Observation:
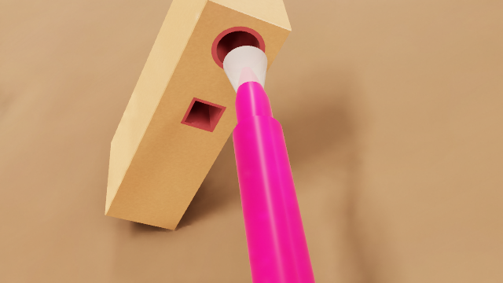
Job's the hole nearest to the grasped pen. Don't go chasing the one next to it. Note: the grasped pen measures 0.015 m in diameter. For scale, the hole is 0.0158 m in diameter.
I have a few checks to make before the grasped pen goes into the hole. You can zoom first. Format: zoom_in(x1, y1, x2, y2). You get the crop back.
zoom_in(100, 0, 350, 250)
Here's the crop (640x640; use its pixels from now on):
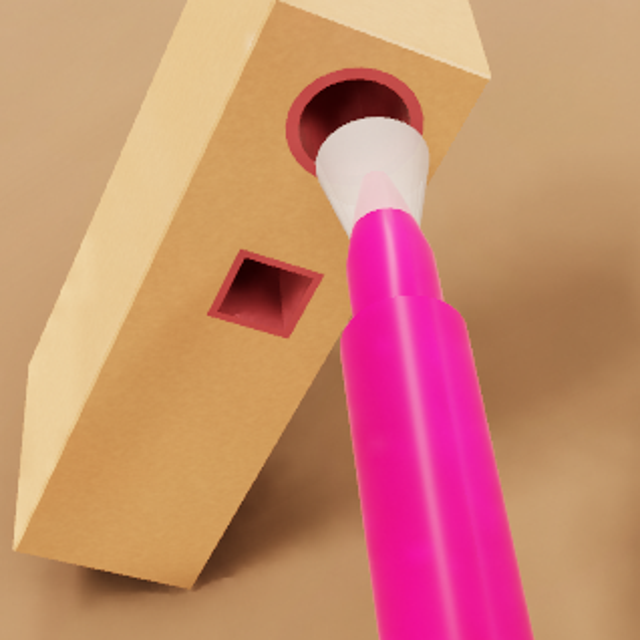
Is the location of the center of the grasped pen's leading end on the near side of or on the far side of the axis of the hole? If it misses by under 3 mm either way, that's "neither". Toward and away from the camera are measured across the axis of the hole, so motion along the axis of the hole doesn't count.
near side
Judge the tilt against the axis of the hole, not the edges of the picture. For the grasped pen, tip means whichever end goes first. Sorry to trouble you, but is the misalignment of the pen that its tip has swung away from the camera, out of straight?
No
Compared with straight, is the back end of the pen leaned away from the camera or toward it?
Away from the camera
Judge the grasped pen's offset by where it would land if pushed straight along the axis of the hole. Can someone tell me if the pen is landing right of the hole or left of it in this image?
It's landing right of it.
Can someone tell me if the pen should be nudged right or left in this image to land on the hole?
It should be nudged left.
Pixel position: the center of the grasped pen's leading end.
(371, 154)
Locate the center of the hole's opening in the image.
(354, 128)
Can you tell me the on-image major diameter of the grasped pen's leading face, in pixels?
107
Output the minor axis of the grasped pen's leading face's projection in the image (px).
83
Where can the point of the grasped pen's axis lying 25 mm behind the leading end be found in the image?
(393, 283)
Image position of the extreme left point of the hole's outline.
(299, 138)
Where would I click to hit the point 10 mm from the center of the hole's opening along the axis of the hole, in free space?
(362, 168)
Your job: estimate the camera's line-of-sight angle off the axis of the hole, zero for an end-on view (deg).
34
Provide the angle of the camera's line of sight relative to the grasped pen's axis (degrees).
39
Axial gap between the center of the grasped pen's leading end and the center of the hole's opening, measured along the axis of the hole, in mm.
13.7 mm
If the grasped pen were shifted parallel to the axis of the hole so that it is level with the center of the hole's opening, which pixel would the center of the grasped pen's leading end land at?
(360, 98)
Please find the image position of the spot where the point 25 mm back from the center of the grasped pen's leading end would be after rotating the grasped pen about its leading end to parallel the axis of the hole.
(392, 271)
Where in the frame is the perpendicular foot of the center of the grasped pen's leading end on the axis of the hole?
(364, 184)
